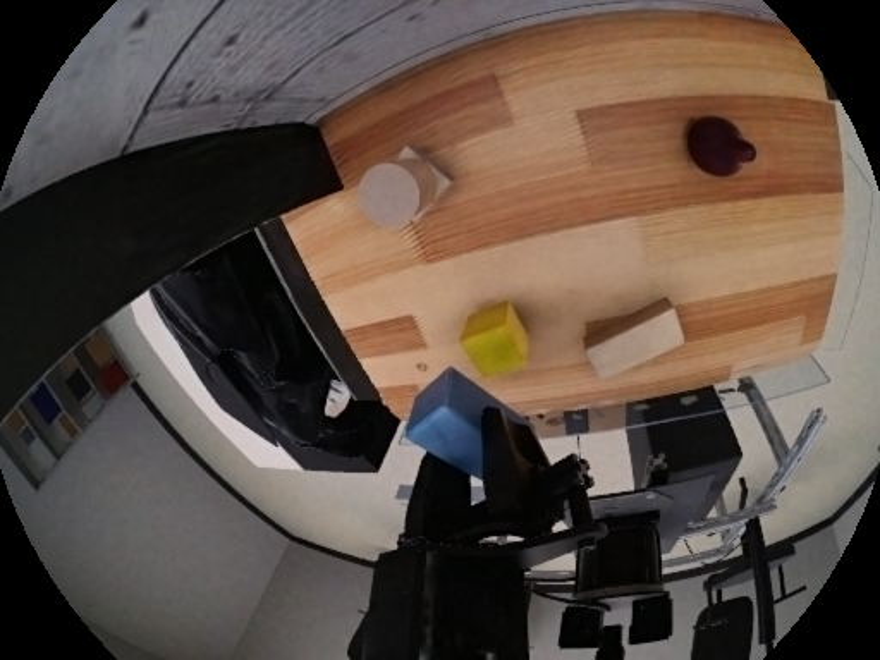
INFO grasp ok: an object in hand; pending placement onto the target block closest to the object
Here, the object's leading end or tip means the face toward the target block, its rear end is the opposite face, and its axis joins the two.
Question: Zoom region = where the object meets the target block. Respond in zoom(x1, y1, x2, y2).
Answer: zoom(410, 250, 610, 450)
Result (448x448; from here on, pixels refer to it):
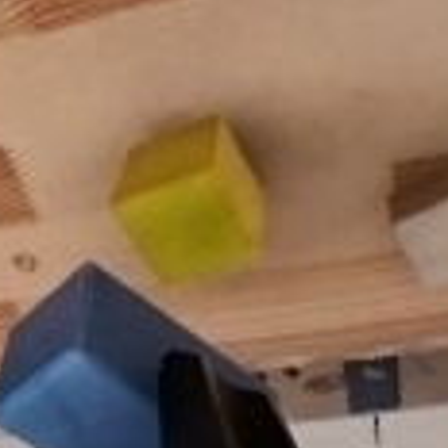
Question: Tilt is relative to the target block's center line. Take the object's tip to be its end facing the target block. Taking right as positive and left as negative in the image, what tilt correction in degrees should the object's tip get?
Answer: 7°
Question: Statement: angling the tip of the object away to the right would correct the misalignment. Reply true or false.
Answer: true
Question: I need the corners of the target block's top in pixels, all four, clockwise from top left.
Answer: (105, 205), (210, 168), (261, 261), (162, 290)
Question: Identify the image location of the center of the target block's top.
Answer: (184, 233)
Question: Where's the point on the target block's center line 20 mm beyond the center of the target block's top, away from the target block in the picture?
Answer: (174, 286)
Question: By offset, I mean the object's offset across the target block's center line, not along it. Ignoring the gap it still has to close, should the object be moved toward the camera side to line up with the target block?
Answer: Yes
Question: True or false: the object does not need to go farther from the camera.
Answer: True
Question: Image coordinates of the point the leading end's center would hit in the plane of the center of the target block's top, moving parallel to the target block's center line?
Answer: (169, 271)
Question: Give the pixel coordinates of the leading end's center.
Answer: (149, 362)
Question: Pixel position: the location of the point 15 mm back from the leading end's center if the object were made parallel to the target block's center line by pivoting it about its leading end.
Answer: (137, 412)
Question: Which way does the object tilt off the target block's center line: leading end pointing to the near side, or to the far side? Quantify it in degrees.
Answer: Far side, 5°
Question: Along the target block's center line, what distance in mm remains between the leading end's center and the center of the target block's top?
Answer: 32.7 mm
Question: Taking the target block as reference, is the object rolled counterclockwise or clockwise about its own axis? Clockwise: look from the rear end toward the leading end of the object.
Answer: Counterclockwise
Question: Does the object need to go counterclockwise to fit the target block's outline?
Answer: No
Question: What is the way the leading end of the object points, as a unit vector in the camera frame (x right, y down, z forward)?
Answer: [0.12, -0.51, 0.85]
